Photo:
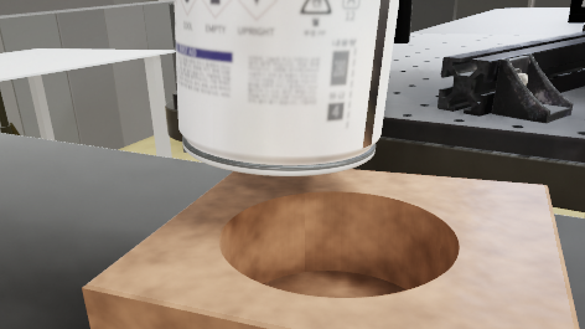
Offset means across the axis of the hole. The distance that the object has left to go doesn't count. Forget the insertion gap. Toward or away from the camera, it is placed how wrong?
Too far away from the camera

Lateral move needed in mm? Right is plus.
15.9 mm

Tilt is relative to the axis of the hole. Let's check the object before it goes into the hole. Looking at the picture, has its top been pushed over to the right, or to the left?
Right

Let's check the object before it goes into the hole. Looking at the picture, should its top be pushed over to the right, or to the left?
Left
